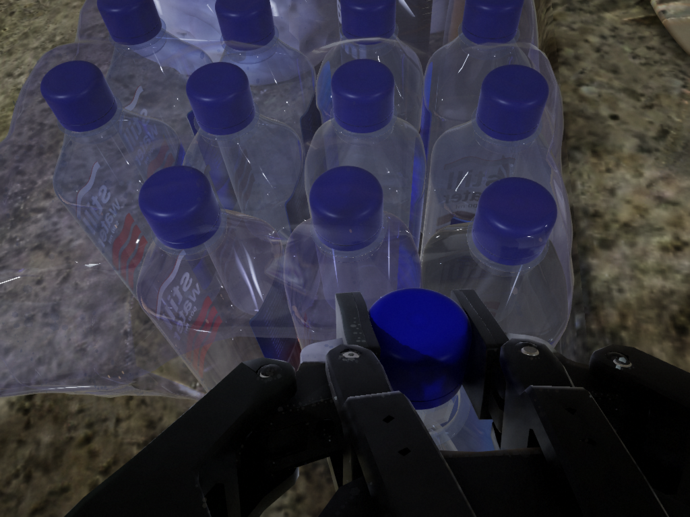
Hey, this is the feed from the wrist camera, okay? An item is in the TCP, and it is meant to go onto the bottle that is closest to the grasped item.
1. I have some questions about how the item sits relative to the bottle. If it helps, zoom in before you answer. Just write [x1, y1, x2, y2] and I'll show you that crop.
[320, 240, 520, 440]
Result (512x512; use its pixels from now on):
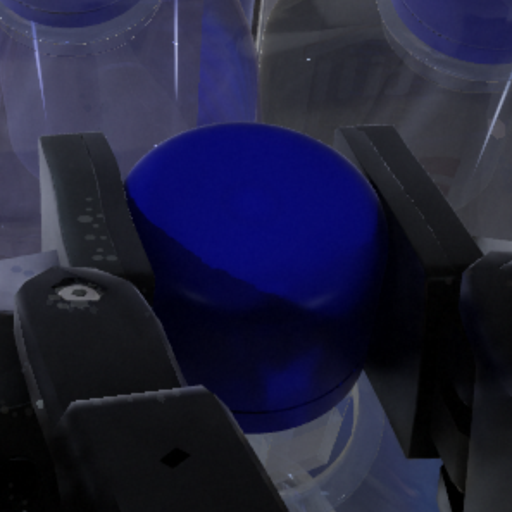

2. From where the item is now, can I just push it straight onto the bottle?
No. Swing the item's top 16° toward the viewer, pivoting on its leading end. Move the item 3 mm to the right. Then slide it straight on.
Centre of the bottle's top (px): (264,346)
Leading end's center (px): (238,326)
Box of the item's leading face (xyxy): [111, 230, 367, 435]
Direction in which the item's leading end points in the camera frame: [0.01, 0.76, 0.65]
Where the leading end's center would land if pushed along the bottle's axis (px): (235,344)
